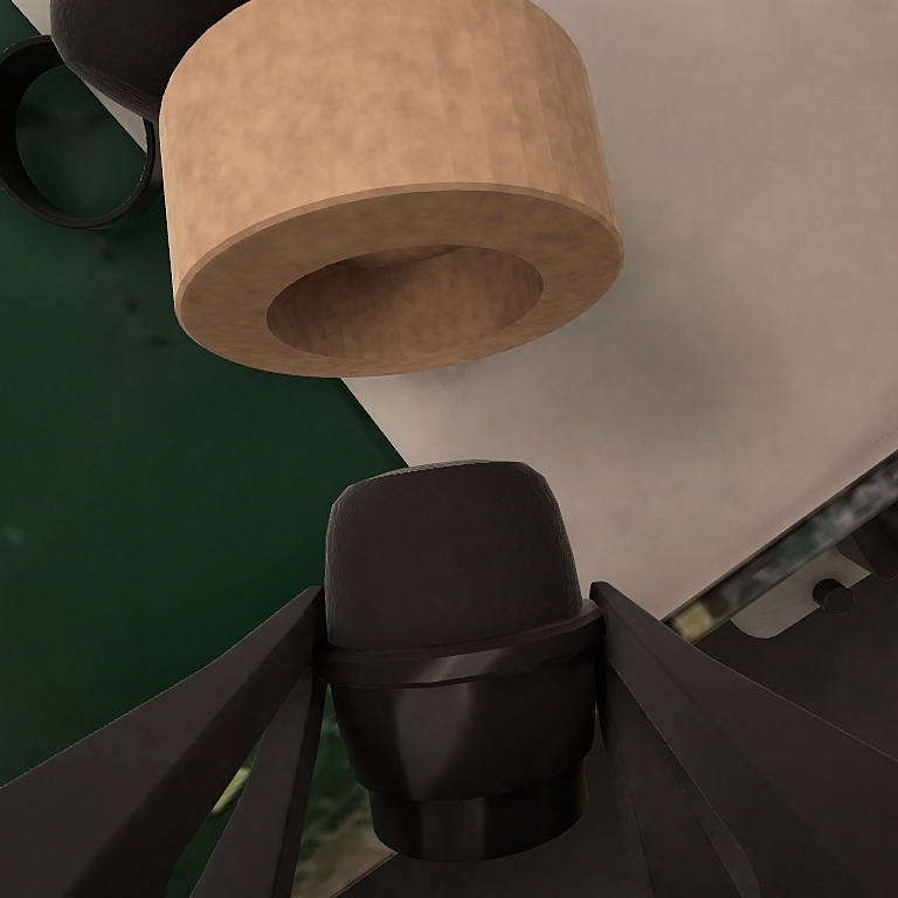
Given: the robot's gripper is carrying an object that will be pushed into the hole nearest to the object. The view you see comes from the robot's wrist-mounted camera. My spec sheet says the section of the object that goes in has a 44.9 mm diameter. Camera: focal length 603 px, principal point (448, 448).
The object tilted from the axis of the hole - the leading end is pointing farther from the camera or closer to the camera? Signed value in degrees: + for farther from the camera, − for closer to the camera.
-1
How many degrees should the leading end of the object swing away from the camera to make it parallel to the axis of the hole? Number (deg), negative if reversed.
1
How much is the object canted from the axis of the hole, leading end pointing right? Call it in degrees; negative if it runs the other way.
1
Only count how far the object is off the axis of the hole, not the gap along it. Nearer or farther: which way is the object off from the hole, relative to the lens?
Farther
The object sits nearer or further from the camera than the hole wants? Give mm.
Further, 4.1 mm.
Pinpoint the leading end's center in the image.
(435, 466)
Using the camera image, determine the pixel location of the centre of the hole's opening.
(407, 313)
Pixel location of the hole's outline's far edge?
(414, 355)
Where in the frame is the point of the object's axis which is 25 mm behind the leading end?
(453, 602)
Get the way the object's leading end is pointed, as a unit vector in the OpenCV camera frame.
[-0.13, -0.98, 0.13]
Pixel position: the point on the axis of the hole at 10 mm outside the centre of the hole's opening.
(415, 364)
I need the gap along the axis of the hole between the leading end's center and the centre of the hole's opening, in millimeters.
28.6
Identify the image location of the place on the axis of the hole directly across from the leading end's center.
(430, 464)
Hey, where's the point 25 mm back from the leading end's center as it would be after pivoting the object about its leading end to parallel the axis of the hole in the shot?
(456, 602)
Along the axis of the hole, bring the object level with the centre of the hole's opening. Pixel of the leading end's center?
(413, 320)
